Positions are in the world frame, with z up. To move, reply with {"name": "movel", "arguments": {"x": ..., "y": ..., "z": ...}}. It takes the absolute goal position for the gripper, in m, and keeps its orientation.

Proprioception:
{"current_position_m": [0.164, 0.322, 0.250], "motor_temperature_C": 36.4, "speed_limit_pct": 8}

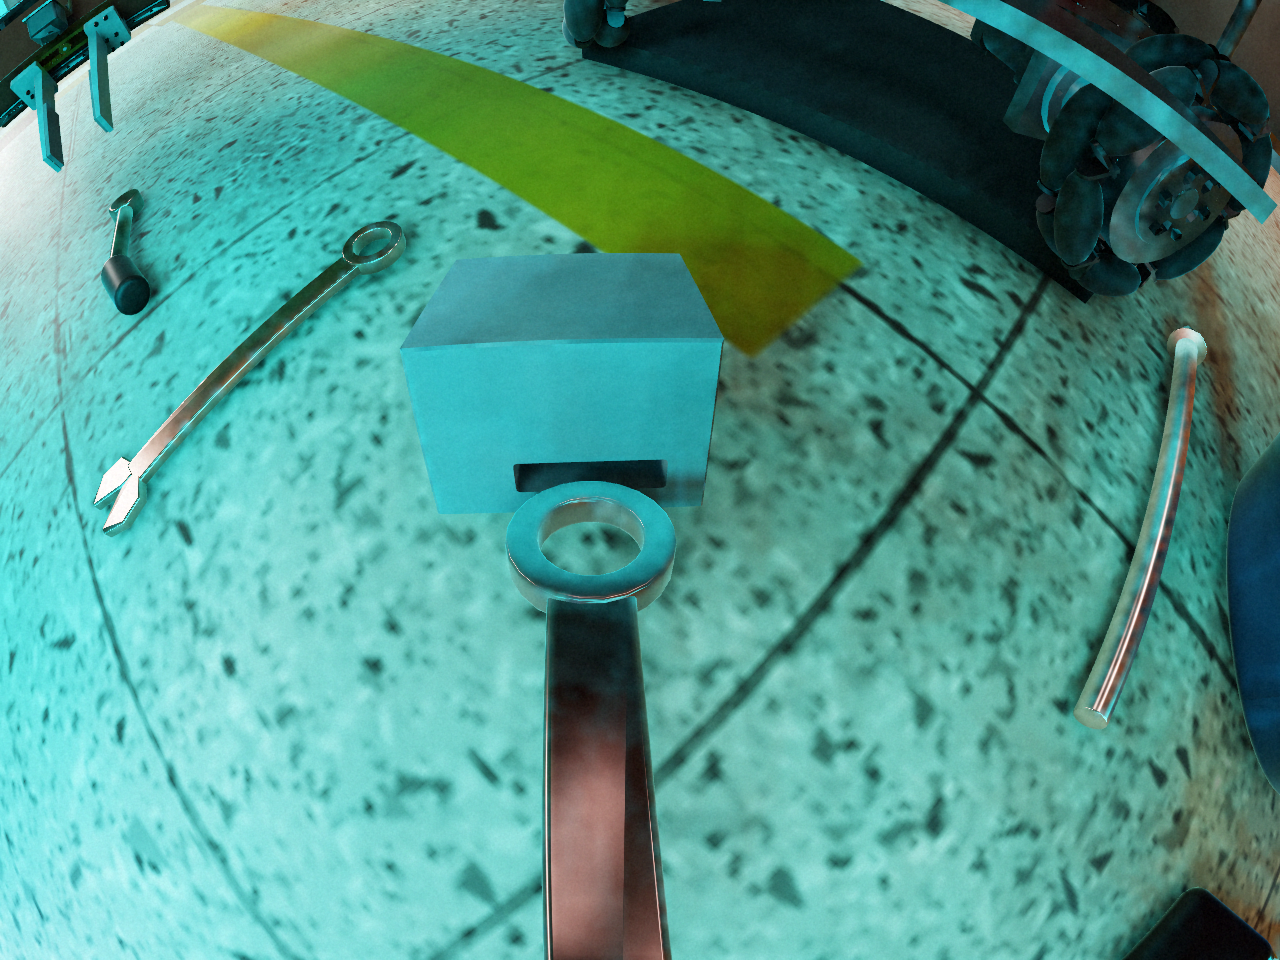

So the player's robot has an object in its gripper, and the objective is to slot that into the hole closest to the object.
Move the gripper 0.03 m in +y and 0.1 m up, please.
{"name": "movel", "arguments": {"x": 0.164, "y": 0.352, "z": 0.350}}
